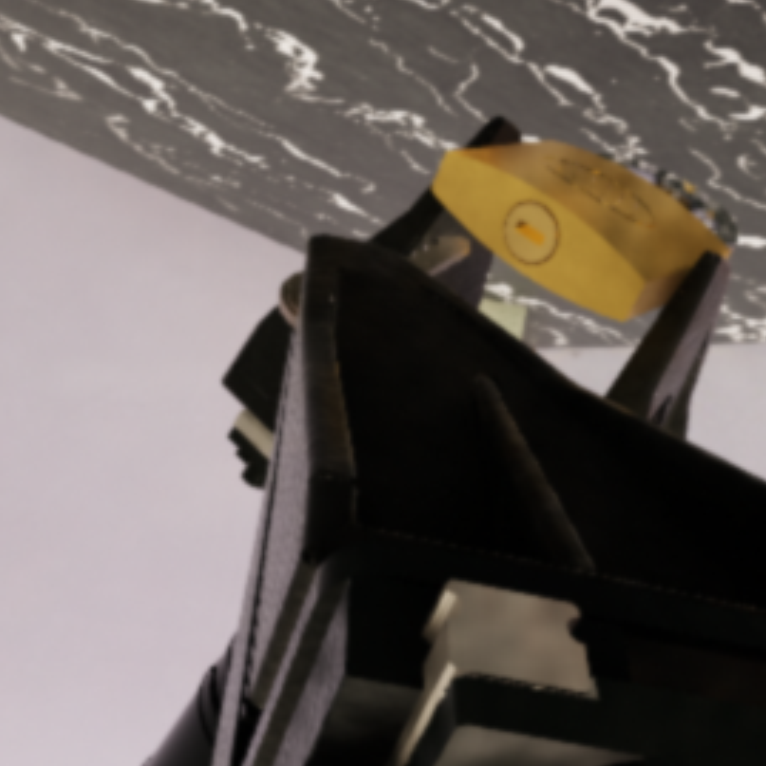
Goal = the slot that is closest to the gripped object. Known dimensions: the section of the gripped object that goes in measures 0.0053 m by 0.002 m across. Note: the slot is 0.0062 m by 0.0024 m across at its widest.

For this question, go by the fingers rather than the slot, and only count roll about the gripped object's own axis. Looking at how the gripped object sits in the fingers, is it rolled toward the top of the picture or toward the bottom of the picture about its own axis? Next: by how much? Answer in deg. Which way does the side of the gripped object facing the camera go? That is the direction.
Unclear from this view: probably between 19° up and 9° down. A closer look or another angle would help.
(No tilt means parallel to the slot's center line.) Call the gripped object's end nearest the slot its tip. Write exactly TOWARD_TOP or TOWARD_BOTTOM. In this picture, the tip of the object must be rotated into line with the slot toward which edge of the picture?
TOWARD_BOTTOM
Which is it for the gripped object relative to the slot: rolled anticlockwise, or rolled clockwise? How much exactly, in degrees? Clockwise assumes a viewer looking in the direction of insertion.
Hard to tell from this view: probably between 14° clockwise and 14° anticlockwise. A closer look or another angle would help.
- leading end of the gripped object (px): (465, 242)
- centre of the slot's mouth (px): (530, 233)
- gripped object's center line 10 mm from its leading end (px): (432, 260)
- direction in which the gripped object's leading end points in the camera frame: [0.56, -0.31, 0.77]
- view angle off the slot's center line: 33°
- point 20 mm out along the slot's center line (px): (467, 247)
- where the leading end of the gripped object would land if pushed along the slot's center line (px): (535, 227)
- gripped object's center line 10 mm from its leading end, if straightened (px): (428, 250)
